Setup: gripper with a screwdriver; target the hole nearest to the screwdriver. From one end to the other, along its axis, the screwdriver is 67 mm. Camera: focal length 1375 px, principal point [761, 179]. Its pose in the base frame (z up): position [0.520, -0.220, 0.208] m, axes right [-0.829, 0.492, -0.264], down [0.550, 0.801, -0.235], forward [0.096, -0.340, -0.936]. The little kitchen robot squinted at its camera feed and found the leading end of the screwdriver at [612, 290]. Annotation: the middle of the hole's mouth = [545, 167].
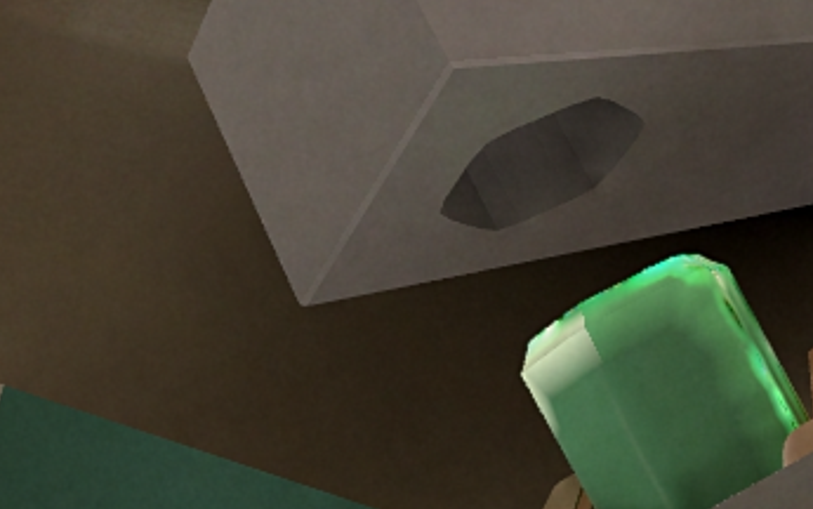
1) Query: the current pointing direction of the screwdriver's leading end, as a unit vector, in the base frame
[-0.06, -0.98, 0.19]
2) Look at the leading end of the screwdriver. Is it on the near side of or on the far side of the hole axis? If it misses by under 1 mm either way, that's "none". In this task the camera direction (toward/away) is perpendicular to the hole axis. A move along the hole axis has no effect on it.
Near side
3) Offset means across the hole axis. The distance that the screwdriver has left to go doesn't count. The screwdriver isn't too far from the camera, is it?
No, it isn't.
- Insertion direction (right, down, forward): [-0.49, -0.80, 0.34]
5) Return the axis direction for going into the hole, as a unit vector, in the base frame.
[0.00, -1.00, 0.00]
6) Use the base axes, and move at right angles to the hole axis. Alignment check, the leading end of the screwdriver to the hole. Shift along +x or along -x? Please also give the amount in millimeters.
+x, 1 mm
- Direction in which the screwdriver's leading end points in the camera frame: [-0.48, -0.86, 0.15]
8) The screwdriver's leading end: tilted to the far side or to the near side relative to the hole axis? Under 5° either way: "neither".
Near side
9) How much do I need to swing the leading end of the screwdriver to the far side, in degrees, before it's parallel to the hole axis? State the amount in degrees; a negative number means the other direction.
+11
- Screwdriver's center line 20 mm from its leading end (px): [702, 459]
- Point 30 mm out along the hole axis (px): [669, 392]
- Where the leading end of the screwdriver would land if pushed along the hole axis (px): [536, 153]
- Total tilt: 11°
